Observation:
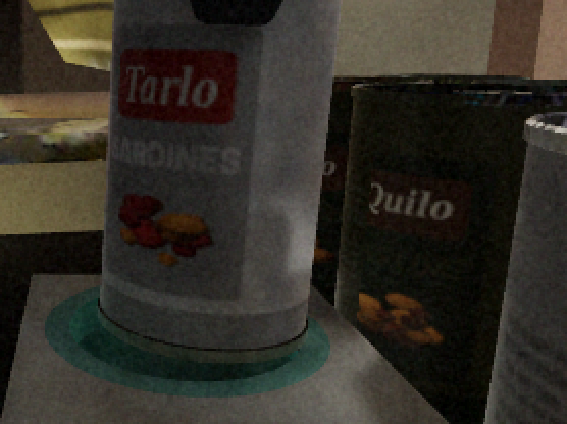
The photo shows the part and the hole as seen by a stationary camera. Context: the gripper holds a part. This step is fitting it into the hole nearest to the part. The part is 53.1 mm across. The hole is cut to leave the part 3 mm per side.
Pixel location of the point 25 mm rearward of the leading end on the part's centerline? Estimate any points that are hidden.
(206, 224)
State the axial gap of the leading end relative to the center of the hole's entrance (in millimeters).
2 mm
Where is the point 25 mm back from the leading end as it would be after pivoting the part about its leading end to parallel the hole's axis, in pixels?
(203, 224)
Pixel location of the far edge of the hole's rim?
(185, 286)
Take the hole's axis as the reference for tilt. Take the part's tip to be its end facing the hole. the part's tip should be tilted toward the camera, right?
no
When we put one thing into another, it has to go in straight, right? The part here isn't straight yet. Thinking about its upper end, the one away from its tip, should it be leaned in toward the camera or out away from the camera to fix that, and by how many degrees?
In toward the camera, 2 degrees.
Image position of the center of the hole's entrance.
(182, 325)
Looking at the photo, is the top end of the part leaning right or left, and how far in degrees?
Right, 2°
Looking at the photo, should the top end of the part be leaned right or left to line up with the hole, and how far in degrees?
Left, 2°
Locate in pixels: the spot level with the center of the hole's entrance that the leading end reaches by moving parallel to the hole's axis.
(199, 326)
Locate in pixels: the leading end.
(199, 317)
